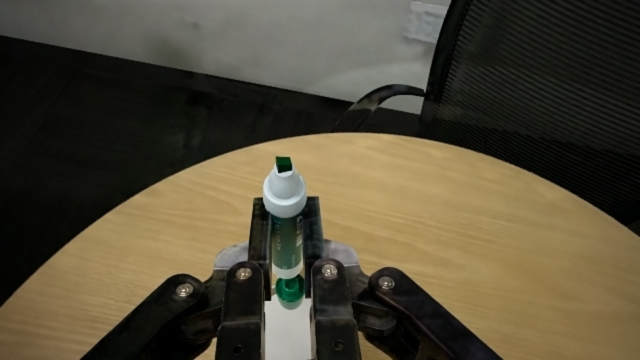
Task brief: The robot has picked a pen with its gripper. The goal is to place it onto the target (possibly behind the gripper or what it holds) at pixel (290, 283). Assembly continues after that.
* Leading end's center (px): [286, 263]
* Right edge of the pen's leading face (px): [302, 263]
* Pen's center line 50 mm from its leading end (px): [285, 230]
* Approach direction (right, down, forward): [-0.05, 0.54, 0.84]
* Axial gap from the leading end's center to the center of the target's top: 14.4 mm
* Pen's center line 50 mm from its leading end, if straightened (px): [285, 224]
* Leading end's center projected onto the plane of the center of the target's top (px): [287, 272]

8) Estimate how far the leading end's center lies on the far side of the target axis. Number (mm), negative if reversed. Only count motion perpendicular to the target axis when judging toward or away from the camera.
6.9

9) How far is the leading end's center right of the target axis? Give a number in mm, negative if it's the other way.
-2.0

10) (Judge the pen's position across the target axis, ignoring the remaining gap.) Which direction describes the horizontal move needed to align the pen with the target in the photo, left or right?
Right

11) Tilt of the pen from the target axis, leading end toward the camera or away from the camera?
Away

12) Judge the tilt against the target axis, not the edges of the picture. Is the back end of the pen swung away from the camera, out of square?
No
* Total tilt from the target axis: 3.5 deg
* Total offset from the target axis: 7.2 mm
